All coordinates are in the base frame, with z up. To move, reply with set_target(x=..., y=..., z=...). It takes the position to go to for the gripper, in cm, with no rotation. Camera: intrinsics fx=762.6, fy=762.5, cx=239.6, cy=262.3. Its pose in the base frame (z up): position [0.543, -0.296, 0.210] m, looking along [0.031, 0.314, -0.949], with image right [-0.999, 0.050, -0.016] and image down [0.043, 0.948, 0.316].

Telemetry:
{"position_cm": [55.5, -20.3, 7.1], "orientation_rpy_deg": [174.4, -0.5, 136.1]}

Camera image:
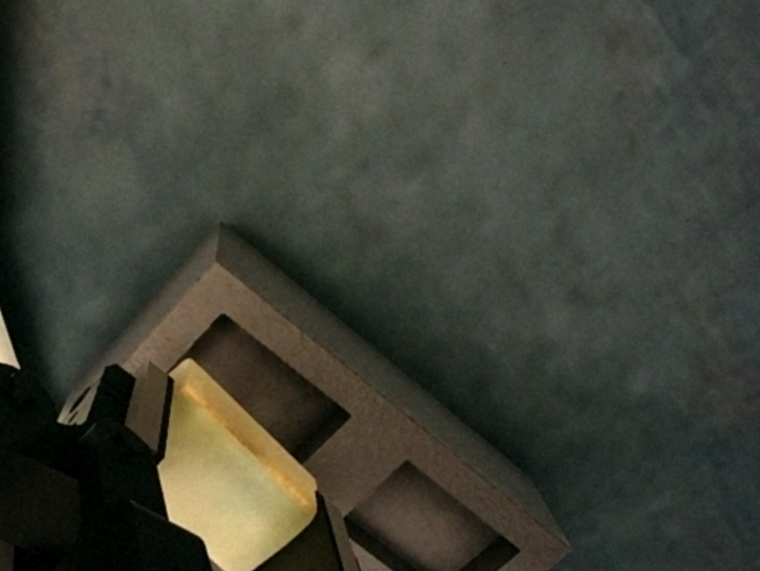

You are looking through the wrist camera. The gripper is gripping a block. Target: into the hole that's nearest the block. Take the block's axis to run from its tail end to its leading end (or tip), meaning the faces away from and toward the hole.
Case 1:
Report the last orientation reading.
[174.4, -0.5, 136.1]
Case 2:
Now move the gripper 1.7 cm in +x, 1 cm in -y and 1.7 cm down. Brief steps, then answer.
Now at [55.5, -20.3, 7.1]
Move by [1.7, -1.0, -1.7]
x: 55.5 + 1.7 = 57.2
y: -20.3 - 1.0 = -21.3
z: 7.1 - 1.7 = 5.4
Answer: set_target(x=57.2, y=-21.3, z=5.4)
